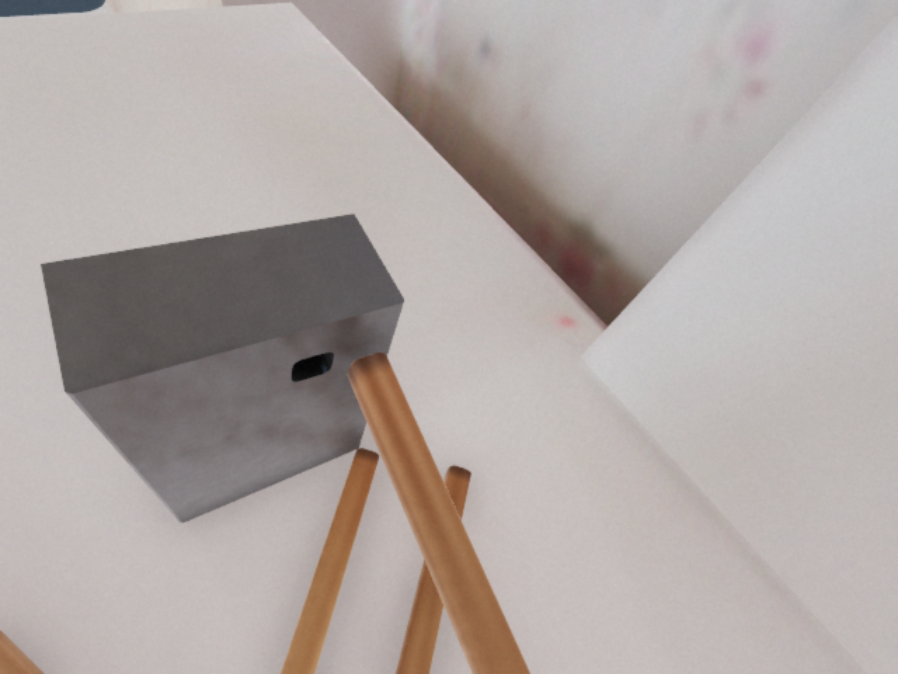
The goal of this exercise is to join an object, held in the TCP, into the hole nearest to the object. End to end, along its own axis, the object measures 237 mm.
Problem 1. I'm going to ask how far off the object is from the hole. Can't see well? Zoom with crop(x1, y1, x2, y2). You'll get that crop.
crop(270, 260, 490, 480)
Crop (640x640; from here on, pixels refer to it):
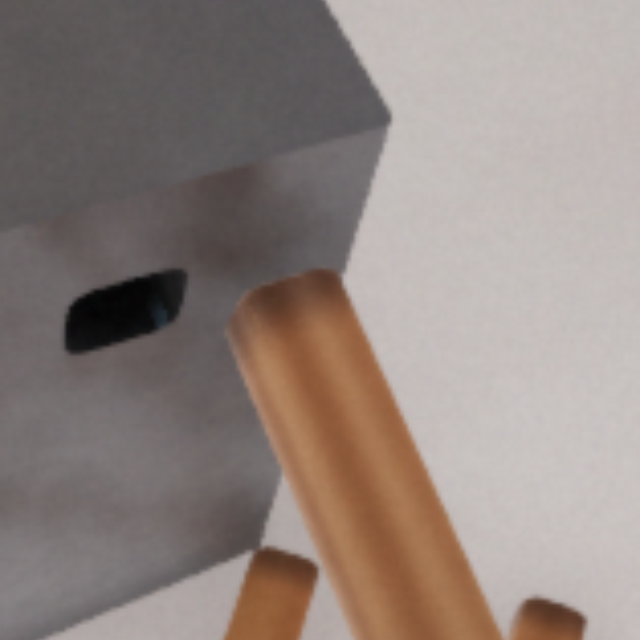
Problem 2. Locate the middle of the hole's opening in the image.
[126, 312]
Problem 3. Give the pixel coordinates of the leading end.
[277, 294]
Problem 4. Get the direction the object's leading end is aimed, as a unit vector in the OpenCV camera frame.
[-0.43, -0.86, 0.26]
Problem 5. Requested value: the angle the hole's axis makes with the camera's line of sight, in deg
63 deg
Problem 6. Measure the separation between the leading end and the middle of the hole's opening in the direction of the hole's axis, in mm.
3 mm
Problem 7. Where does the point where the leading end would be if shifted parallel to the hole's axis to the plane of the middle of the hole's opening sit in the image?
[257, 254]
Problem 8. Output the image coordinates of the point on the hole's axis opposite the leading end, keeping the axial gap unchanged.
[144, 353]
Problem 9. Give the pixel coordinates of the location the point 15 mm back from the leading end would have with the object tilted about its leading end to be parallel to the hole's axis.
[373, 483]
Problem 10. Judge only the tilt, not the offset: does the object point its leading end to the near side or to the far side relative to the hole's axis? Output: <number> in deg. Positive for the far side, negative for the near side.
-8
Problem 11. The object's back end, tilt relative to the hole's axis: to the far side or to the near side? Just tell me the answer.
far side
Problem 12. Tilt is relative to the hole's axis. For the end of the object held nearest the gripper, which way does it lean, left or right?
left
